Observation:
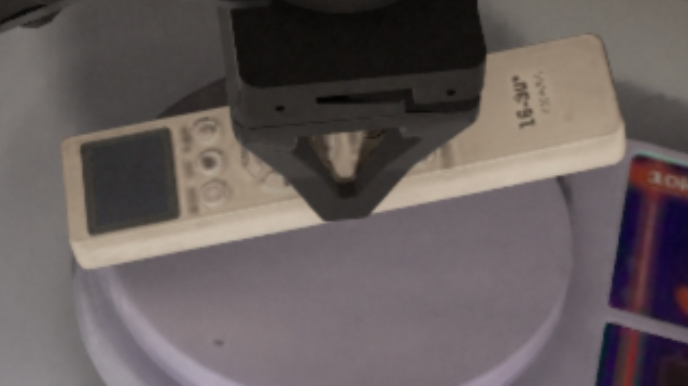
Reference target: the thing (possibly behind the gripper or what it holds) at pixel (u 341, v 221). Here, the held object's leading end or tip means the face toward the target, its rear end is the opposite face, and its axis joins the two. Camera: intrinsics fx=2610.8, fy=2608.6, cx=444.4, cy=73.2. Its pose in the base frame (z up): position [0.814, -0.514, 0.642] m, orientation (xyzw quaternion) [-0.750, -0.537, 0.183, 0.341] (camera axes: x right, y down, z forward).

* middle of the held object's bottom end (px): (347, 169)
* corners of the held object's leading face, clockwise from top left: (77, 173), (600, 69), (625, 165), (86, 273)
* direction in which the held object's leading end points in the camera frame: [0.11, 0.60, 0.79]
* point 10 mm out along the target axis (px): (343, 199)
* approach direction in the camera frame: [-0.09, 0.71, 0.70]
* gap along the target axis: 25.3 mm
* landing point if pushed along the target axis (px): (342, 225)
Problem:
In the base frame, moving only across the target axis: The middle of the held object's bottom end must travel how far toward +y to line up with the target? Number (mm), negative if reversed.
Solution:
+0.4
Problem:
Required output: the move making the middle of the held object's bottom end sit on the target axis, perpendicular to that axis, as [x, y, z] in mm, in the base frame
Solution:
[-1.6, 0.4, 0.0]
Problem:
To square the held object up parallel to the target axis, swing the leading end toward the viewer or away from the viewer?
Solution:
toward
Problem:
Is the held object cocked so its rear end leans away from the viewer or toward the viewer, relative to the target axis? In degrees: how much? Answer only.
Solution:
toward, 9°
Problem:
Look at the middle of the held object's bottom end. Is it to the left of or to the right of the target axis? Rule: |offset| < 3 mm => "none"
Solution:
none
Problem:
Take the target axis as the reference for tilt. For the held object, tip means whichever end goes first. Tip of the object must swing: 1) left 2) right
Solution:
1
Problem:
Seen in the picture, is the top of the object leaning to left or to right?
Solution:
left
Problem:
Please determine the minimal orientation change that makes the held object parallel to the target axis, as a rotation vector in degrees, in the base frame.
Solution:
[-14, -4, 0]
